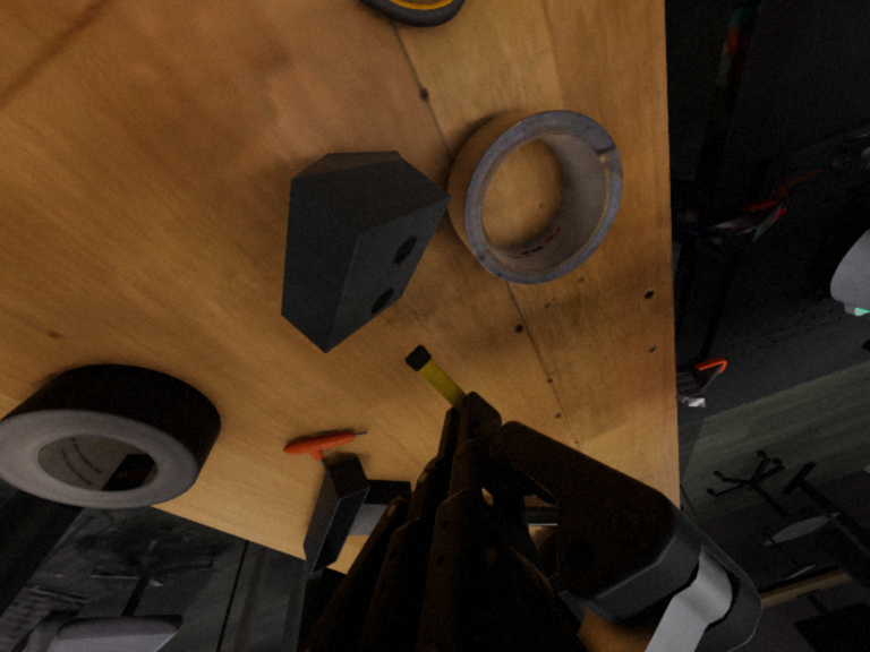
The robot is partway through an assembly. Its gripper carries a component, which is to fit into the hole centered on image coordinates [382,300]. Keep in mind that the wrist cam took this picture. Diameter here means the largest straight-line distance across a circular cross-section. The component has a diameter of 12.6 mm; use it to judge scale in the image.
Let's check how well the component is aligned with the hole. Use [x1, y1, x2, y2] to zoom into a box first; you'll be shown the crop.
[310, 250, 500, 440]
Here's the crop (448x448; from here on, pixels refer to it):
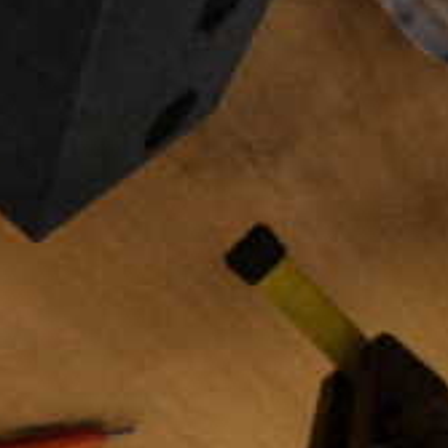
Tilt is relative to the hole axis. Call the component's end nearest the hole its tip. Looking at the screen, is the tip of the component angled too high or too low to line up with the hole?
Too high
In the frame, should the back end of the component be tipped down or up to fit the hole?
up
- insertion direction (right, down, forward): [-0.76, -0.64, 0.09]
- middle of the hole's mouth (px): (171, 119)
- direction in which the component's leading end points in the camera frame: [-0.70, -0.72, -0.04]
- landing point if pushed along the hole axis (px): (129, 145)
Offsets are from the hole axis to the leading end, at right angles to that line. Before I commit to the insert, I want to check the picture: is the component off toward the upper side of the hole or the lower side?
It's off toward the lower side in the picture.
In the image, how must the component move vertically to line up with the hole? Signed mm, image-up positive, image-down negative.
+11 mm
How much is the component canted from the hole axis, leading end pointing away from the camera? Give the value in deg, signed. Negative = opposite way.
-8
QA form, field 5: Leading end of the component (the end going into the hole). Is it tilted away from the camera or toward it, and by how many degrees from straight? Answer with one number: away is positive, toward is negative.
-8°
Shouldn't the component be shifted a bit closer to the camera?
No
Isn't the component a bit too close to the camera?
Yes
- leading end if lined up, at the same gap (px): (275, 206)
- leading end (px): (241, 239)
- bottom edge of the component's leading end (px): (220, 259)
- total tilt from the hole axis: 9°
